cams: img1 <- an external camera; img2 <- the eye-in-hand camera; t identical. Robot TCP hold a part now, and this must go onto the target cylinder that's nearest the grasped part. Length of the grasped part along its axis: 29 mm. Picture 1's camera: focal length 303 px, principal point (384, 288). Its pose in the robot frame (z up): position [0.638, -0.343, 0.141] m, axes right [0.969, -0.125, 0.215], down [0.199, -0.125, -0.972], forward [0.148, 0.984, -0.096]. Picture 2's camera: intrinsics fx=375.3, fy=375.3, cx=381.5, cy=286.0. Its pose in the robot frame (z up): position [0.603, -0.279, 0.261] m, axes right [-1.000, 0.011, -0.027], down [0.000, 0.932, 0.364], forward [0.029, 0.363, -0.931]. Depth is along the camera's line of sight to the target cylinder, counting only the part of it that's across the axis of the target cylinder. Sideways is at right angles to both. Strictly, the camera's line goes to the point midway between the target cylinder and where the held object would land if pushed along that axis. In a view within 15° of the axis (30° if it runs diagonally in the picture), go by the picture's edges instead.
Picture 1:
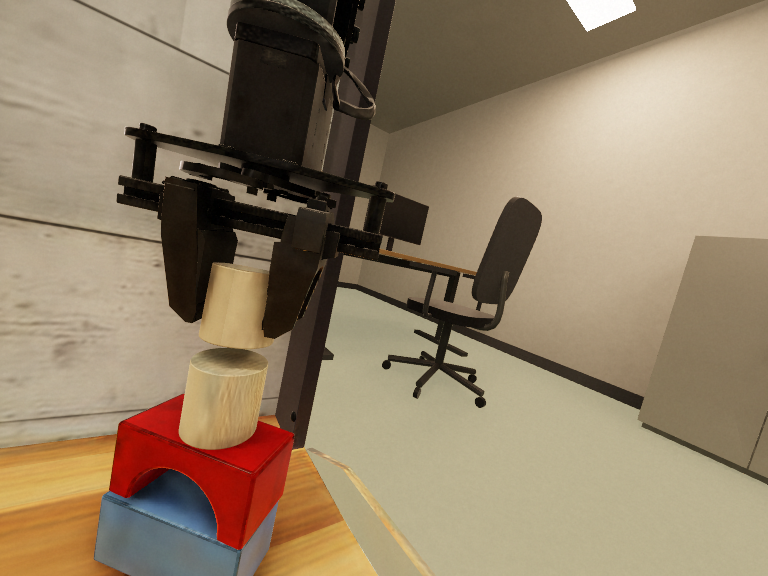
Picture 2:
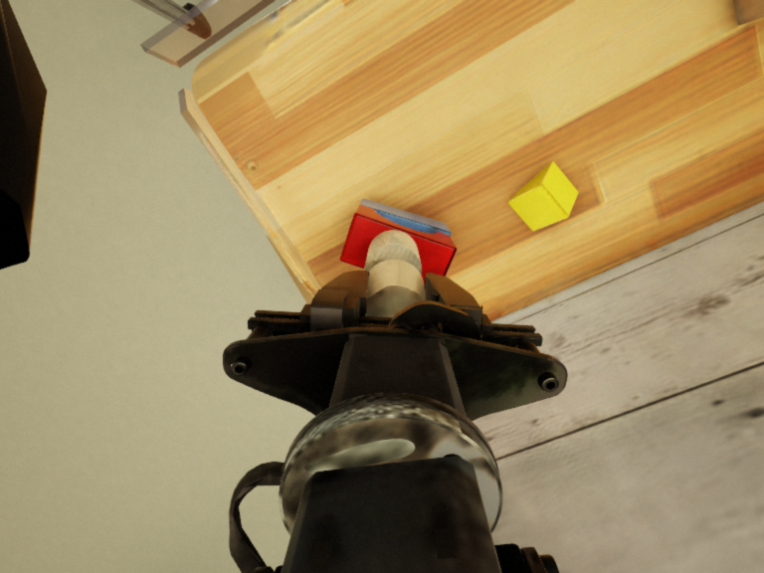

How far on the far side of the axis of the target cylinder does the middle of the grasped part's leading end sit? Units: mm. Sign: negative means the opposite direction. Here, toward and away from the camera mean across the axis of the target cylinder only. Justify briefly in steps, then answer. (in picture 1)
Picture 1: leading end at (237, 338), target cylinder at (231, 359)
Picture 2: leading end at (394, 287), target cylinder at (393, 272)
Let g be the gap along the axis, d the offset away from picture 1's camera, and s the offset to the right in picture 1
s ≈ 0.9 mm
In picture 1 it looks 8.6 mm out along the axis: 0.93 g + 0.38 d = 8.6
In picture 2 it looks 7.1 mm out along the axis: 0.33 g + 0.91 d + 0.26 s = 7.1
Solving: g = 7.2 mm, d = 4.9 mm
So: 4.9
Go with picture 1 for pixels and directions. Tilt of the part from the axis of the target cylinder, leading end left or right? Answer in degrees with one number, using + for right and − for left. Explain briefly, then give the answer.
Leading end at (237, 338)
20 mm back along its center line: (247, 291)
If it were straight, that would be at (245, 291)
The difference has a component of 1.1 px right
At about 2.66 px/mm, that's 1.1 / 2.66 = 0.4 mm
Its back end leans asin(0.4 / 20) = 1° that way, so its leading end points left
So: -1
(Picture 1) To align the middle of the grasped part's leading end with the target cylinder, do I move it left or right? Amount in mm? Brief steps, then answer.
Leading end at (237, 338), target cylinder at (231, 359)
Gap along the axis ≈ 7.3 mm
Pushed straight on, it lands at (234, 355)
Its miss has a component of 2.4 px right
Scale that way ≈ 2.69 px/mm
Offset = 2.4 / 2.69 = 0.9 mm
So: 0.9 mm left
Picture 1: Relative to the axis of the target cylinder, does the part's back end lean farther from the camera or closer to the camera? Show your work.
Leading end at (237, 338)
20 mm back along its center line: (247, 291)
If it were straight, that would be at (245, 291)
The difference has a component of 0.5 px farther from the camera
At about 0.46 px/mm, that's 0.5 / 0.46 = 1.1 mm
Its back end leans asin(1.1 / 20) = 3° that way, so its leading end points closer to the camera
So: farther
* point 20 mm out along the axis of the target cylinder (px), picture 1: (240, 311)
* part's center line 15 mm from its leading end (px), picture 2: (394, 301)
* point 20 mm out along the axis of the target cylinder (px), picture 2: (393, 287)
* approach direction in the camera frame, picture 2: [0.03, -0.36, 0.93]
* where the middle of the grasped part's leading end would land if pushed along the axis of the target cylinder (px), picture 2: (394, 281)
